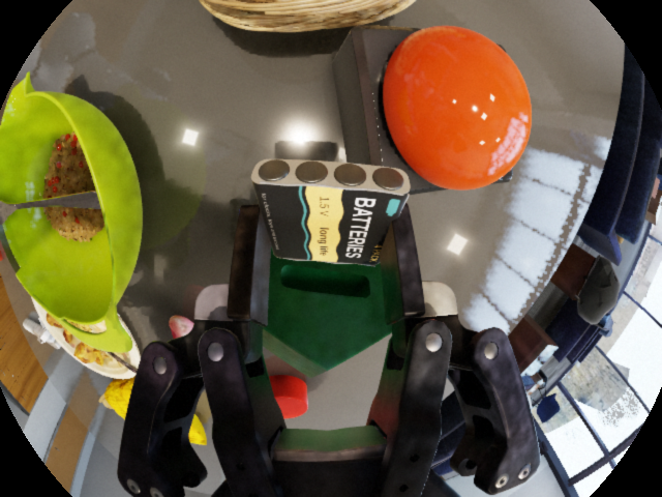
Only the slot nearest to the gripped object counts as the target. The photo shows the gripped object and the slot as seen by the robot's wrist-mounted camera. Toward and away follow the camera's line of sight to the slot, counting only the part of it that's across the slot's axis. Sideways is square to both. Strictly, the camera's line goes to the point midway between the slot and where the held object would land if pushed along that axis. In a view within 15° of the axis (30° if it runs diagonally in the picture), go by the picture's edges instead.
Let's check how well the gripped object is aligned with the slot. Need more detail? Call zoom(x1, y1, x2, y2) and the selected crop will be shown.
zoom(170, 110, 440, 380)
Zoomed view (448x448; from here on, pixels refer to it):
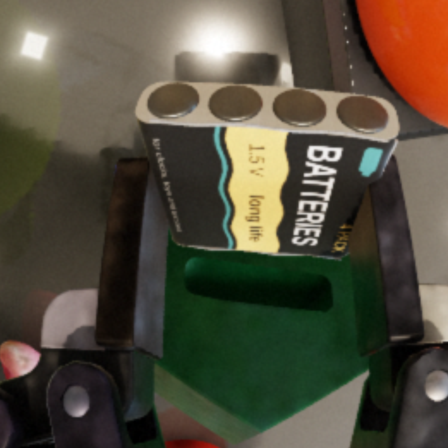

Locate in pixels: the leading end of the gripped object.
(261, 235)

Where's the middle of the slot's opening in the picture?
(261, 285)

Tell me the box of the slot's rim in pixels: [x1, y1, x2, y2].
[182, 255, 334, 312]

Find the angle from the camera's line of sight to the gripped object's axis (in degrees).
31

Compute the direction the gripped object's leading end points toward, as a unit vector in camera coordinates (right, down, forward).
[-0.04, 0.52, 0.85]

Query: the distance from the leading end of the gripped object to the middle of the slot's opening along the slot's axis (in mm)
25.5

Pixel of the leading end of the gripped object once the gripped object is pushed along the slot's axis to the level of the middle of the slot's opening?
(238, 282)

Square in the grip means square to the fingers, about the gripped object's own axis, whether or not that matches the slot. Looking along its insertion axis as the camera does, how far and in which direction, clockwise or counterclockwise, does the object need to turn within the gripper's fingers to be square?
It needs to turn 5° counterclockwise in the fingers.

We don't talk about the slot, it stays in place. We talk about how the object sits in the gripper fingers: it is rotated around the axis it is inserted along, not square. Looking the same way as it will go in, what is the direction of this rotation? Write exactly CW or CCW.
CW

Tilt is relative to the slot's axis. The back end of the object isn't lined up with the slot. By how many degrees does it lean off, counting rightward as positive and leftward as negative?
-11°

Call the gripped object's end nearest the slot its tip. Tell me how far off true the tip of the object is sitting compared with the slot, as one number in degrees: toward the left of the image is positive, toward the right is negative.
-11°

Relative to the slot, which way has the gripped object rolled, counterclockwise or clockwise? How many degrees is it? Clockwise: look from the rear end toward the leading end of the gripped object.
4° clockwise

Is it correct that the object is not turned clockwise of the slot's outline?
No

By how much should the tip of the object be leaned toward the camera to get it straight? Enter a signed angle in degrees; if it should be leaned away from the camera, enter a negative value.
10°

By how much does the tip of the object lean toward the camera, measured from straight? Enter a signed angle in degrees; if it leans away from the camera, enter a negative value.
-10°

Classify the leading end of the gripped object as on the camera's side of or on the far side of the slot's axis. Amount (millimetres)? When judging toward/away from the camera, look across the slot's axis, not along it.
2.9 mm to the camera's side

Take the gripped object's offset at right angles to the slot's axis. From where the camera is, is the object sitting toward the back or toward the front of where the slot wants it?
front

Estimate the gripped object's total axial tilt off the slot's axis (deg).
15
